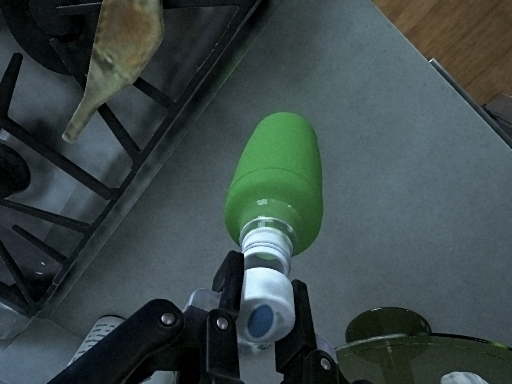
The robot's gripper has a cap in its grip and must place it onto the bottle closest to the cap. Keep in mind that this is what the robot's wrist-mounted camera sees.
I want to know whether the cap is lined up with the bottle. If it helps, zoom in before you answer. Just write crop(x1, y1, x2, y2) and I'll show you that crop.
crop(190, 210, 310, 330)
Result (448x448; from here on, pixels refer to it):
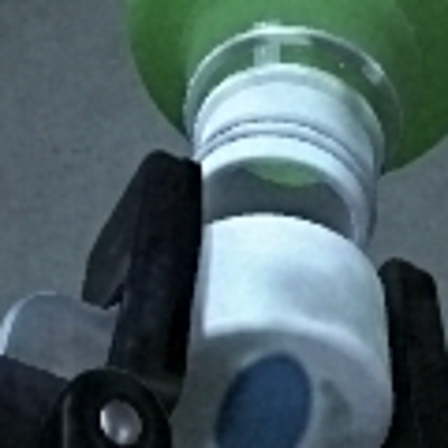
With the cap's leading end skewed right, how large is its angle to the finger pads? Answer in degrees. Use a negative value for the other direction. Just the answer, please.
0
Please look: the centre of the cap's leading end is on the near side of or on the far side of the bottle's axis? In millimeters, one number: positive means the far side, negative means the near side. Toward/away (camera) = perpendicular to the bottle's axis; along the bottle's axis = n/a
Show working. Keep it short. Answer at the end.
Leading end at (264, 306), bottle at (274, 230)
Gap along the axis ≈ 16.7 mm
Pushed straight on, it lands at (277, 216)
Its miss has a component of 13.5 px to the near side
Scale that way ≈ 5.57 px/mm
Offset = 13.5 / 5.57 = 2.4 mm
So: -2.4
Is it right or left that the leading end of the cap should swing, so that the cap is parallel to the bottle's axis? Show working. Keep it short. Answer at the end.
Leading end at (264, 306)
10 mm back along its center line: (263, 369)
If it were straight, that would be at (255, 368)
The difference has a component of 8.7 px right
At about 8.51 px/mm, that's 8.7 / 8.51 = 1.0 mm
Its back end leans asin(1.0 / 10) = 6° that way, so its leading end points left
So: right
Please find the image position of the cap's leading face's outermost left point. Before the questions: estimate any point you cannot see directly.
(144, 295)
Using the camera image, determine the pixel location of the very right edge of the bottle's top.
(368, 245)
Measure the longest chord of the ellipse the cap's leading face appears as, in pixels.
240
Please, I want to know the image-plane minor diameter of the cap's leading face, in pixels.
176
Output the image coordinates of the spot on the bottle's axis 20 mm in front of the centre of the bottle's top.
(258, 340)
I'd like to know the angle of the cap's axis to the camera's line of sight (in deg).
45
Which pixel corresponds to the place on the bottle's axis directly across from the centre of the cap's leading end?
(261, 320)
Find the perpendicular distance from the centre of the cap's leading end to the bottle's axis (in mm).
2.4
